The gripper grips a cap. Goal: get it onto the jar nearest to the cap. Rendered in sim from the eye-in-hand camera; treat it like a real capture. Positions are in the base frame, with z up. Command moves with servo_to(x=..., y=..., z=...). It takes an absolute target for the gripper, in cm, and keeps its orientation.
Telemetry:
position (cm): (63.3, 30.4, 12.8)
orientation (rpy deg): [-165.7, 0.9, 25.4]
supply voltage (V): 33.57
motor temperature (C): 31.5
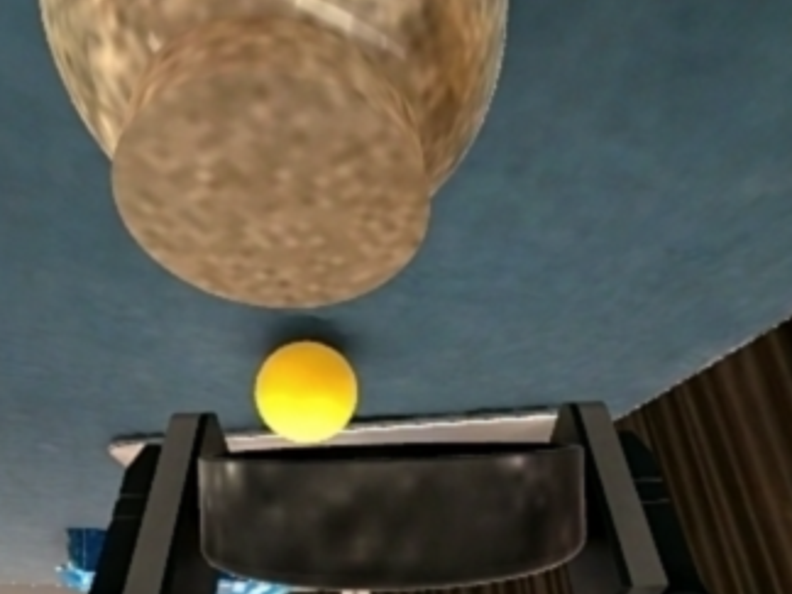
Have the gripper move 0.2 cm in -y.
servo_to(x=63.3, y=30.2, z=12.8)

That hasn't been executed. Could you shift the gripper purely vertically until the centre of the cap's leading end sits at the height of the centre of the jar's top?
servo_to(x=63.3, y=30.4, z=9.0)
